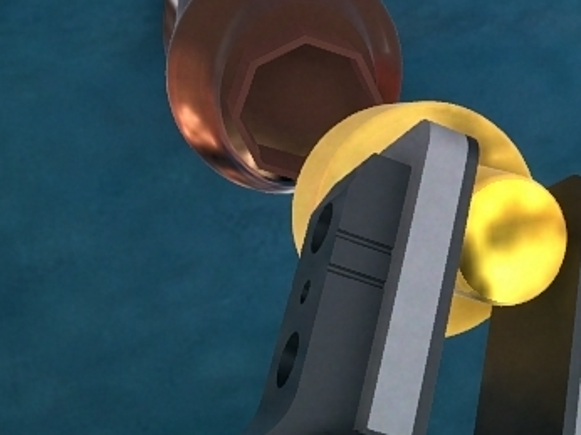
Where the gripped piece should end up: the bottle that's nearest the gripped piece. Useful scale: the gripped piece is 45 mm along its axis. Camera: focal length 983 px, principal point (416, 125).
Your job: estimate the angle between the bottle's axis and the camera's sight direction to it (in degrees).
16

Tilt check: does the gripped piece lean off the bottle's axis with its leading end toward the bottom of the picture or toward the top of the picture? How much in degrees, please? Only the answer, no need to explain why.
14° down

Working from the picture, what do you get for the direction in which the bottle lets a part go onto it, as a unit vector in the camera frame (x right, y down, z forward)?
[-0.24, -0.25, 0.94]

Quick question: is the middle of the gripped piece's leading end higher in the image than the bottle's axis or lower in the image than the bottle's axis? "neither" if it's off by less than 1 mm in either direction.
Lower

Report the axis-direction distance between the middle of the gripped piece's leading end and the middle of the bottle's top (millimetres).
36

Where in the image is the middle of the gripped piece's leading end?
(395, 211)

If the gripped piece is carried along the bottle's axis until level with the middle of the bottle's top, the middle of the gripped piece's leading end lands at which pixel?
(355, 152)

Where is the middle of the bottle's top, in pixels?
(308, 112)

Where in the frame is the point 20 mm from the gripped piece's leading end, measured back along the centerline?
(438, 222)

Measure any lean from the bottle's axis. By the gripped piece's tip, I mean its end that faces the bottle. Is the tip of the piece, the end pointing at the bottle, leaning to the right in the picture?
No

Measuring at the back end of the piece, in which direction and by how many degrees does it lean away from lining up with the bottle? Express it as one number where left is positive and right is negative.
-6°

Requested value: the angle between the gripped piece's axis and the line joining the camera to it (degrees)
19

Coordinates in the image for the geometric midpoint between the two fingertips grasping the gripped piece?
(487, 225)

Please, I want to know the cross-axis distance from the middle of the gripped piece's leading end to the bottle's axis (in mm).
13
